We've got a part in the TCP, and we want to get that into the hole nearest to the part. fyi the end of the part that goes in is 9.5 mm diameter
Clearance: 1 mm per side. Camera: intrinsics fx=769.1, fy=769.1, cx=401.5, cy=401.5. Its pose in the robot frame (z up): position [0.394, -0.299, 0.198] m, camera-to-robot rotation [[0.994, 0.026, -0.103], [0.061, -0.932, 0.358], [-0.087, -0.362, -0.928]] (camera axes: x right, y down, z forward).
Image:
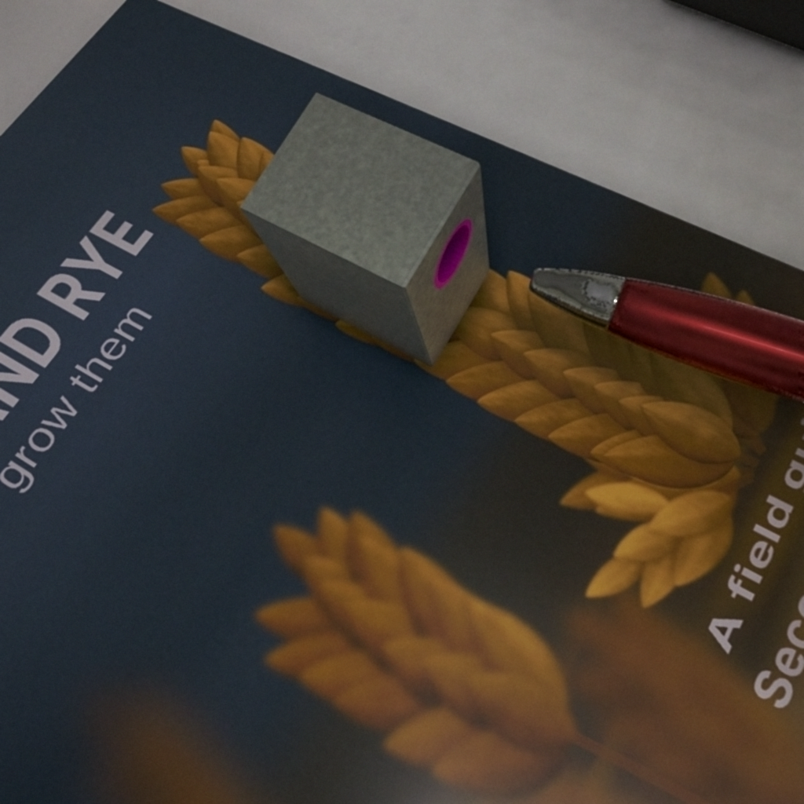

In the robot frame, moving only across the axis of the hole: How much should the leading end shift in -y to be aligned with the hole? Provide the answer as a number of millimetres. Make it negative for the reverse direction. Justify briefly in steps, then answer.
Move down in the image ≈ 1.9 mm, along [-0.41, -0.78, -0.48]
Move away from the camera ≈ 1.0 mm, along [0.22, 0.42, -0.88]
y: 1.9 × -0.78 + 1.0 × 0.42 = -1.1 mm
Answer: 1.1

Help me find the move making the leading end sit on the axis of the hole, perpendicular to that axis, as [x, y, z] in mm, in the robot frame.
[-0.6, -1.1, -1.8]

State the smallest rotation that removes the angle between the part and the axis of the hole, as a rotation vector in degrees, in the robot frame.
[0, -1, -9]

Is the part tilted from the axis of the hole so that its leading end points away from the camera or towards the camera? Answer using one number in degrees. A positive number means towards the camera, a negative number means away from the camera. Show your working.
If it were straight, the part would be seen about 79° from end-on
It's seen about 85° from end-on
Its tail end leans 85 - 79 = 6° away from the camera, so its leading end points towards the camera
Answer: 6

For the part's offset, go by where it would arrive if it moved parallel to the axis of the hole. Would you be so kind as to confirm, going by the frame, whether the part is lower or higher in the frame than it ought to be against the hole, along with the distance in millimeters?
Higher, 1.9 mm

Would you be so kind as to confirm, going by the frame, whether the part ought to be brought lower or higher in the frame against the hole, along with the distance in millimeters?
Lower, 1.9 mm

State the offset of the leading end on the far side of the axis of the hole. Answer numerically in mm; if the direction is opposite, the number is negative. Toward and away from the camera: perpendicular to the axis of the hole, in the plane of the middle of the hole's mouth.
-1.0

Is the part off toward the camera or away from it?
toward

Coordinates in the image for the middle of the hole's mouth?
[453, 254]

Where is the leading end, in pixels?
[531, 279]

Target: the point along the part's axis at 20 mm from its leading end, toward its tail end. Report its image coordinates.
[642, 313]

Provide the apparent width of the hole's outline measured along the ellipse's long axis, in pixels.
63

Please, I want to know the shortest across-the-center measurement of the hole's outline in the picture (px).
17

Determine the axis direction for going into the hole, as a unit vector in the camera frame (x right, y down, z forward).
[-0.85, -0.46, 0.26]

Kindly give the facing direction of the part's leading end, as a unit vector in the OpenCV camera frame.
[-0.92, -0.33, 0.20]

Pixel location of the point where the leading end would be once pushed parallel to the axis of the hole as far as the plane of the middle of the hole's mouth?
[456, 244]

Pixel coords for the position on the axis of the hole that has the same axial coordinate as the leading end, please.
[527, 289]

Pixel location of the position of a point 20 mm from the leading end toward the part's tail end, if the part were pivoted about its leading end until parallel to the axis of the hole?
[636, 327]
